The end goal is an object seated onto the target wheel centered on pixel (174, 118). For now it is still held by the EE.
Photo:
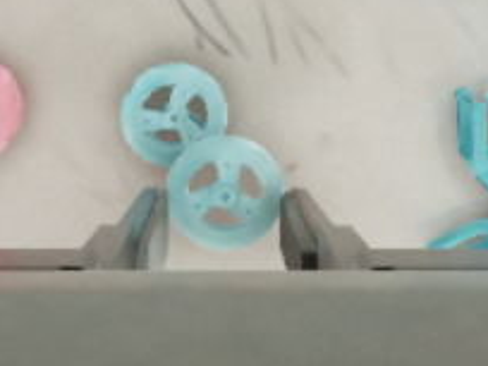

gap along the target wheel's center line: 14 mm
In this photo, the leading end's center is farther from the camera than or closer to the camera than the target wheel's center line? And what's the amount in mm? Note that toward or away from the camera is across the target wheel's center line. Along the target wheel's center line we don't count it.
farther, 15 mm
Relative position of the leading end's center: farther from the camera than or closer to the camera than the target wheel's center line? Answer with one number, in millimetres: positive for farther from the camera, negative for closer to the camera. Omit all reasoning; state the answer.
+15
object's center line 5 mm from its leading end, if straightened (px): (226,197)
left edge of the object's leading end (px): (167,191)
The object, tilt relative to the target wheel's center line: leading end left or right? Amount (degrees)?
right, 4 deg
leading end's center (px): (224,188)
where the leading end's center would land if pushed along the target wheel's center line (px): (221,166)
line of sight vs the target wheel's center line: 18 deg
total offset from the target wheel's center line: 20 mm
